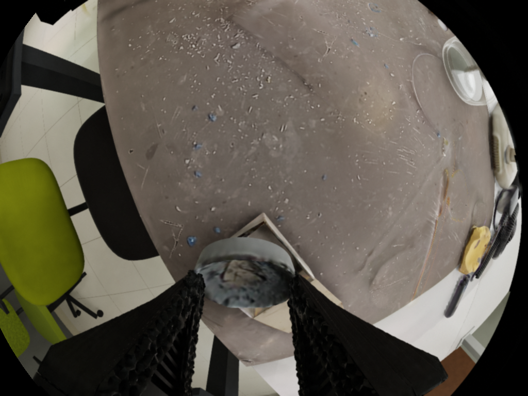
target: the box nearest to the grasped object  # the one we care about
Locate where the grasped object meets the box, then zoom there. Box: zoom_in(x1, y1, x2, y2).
zoom_in(120, 120, 390, 390)
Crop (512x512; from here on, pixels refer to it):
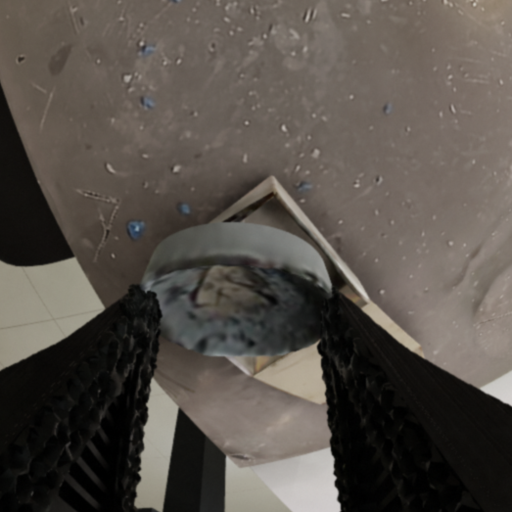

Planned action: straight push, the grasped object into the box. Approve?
Not yet. Tilt the grasped object's rear end 22 degrees toward the viewer, pivoting on its leading end. Shift the grasped object 7.6 mm to the right and 14.6 mm away from the viewer. Then push it straight in.

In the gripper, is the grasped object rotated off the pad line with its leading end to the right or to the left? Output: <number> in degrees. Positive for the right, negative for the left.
0
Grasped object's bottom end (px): (237,280)
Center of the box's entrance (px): (262,299)
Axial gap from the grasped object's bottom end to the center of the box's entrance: 11.2 mm
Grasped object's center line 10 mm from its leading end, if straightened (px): (236,300)
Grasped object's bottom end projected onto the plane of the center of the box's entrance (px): (238,260)
